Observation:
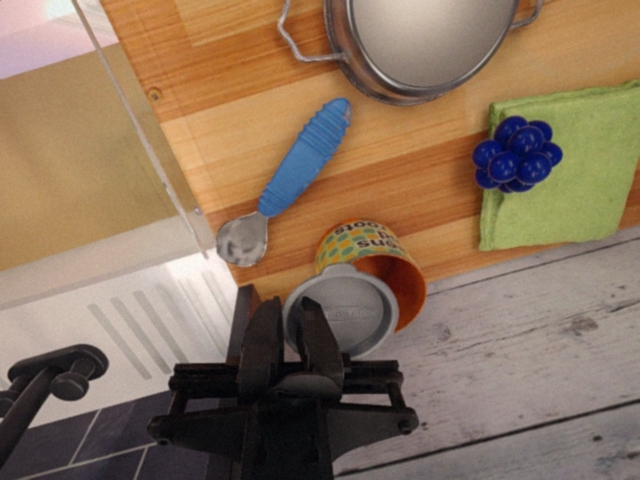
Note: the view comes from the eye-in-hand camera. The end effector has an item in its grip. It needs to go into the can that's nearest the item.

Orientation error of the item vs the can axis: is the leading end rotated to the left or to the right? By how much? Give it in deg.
0°
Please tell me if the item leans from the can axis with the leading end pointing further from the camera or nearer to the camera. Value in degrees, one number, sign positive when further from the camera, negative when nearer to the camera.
0
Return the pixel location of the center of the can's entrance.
(375, 299)
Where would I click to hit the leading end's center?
(338, 313)
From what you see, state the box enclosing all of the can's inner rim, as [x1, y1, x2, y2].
[324, 255, 424, 338]
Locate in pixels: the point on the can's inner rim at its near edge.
(363, 257)
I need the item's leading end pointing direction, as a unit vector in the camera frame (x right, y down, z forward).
[-0.08, -0.45, 0.89]
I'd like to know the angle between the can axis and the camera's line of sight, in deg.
40°
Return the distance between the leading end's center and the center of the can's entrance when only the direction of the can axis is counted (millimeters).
9.0 mm
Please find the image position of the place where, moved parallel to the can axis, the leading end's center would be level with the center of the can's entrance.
(336, 303)
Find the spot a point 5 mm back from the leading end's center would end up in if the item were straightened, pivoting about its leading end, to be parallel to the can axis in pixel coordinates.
(339, 319)
